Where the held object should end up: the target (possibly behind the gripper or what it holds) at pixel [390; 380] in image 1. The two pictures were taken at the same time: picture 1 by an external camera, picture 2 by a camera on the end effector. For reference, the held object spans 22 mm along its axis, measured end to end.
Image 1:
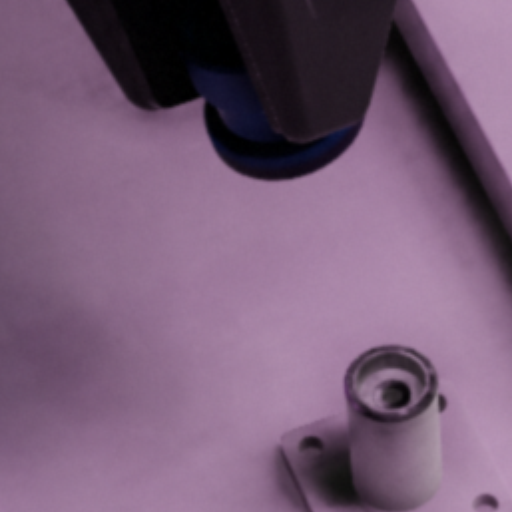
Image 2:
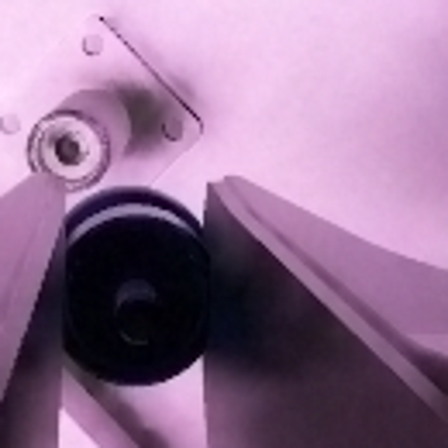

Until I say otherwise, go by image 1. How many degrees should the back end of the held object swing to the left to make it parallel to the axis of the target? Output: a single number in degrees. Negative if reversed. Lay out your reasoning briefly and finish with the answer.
Leading end at (289, 119)
10 mm back along its center line: (259, 45)
If it were straight, that would be at (282, 42)
The difference has a component of 22.8 px to the left
At about 12.1 px/mm, that's 22.8 / 12.1 = 1.9 mm
Its back end leans asin(1.9 / 10) = 11° that way, so its leading end points to the right
=> -11

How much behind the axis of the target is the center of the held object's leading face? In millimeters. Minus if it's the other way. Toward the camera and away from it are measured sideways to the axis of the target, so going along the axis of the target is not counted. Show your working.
Image 1: leading end at (289, 119), target at (390, 380)
Image 2: leading end at (129, 268), target at (67, 152)
Let g be the gap along the axis, d the offset away from image 1's camera, and s the offset to the right in image 1
s ≈ -6.9 mm
In image 1 it looks 22.7 mm out along the axis: 0.58 g + 0.81 d + 0.01 s = 22.7
In image 2 it looks 10.1 mm across the axis (right is positive): 0.94 d - 0.35 s = 10.1
Solving: g = 27.8 mm, d = 8.2 mm
=> 8.2
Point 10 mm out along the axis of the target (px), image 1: (386, 314)
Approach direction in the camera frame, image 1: [0.03, 0.59, 0.81]
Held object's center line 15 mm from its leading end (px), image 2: (136, 302)
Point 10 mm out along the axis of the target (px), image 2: (48, 172)
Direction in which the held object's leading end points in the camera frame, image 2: [-0.07, 0.02, 1.00]
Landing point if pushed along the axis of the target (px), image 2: (167, 198)
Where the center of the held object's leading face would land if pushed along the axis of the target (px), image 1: (308, 313)

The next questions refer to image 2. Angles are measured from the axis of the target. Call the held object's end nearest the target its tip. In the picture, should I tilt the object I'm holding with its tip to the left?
No

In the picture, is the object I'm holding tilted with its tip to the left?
Yes

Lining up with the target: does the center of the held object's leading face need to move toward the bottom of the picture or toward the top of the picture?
Up

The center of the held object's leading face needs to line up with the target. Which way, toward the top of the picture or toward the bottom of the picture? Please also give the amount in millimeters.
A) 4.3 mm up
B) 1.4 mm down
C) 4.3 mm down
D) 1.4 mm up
A

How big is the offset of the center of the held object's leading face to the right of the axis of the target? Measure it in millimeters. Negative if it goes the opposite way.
9.8

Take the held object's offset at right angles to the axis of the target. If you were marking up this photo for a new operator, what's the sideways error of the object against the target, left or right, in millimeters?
Right, 9.8 mm
